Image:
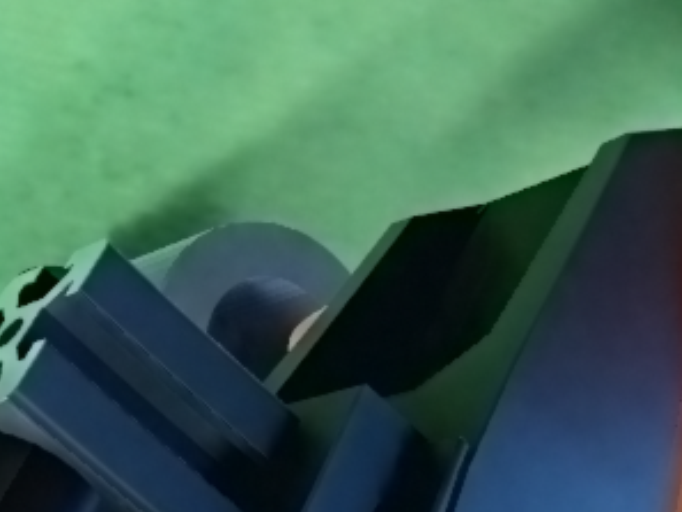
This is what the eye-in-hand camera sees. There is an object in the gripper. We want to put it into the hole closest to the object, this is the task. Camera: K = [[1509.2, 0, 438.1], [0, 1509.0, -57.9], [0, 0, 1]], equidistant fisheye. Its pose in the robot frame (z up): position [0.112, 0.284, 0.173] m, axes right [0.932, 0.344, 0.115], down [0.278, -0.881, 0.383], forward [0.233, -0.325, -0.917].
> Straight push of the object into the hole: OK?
Not yet. Tilt the object's tail end 8 deg toward the top of the picture and 10 deg further from the camera, pivoting on its leading end. Move the object 3.3 mm nearer to the camera. Then guide it straight in.
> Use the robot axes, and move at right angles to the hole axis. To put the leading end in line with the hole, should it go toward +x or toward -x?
-x
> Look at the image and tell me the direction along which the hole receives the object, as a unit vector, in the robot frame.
[-0.34, -0.75, -0.56]
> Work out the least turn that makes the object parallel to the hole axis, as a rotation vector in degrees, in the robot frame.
[-11, 6, -2]
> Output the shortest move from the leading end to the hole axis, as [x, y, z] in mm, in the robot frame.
[-2.8, -0.1, 1.8]
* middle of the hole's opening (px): (274, 355)
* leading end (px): (308, 347)
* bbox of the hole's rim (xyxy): [205, 276, 339, 435]
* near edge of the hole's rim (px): (208, 371)
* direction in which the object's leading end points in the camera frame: [-0.54, 0.21, 0.82]
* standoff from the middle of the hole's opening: 1.9 mm
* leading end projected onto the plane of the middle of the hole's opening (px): (298, 350)
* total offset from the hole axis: 3.3 mm
